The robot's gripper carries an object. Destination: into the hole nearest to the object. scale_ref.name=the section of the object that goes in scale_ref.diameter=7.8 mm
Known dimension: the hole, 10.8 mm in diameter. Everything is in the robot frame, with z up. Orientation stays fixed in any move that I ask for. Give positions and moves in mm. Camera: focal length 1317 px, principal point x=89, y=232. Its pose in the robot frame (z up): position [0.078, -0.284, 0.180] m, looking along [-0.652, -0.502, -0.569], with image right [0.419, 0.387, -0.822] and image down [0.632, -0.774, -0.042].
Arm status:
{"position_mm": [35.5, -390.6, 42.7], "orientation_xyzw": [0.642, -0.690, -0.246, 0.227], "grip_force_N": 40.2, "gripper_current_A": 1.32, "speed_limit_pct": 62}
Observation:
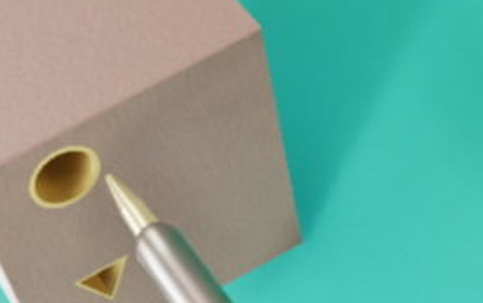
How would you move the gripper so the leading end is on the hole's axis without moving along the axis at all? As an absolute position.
[35.5, -394.1, 47.7]

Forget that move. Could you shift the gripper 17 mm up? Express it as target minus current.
[0.0, 0.0, 17.0]
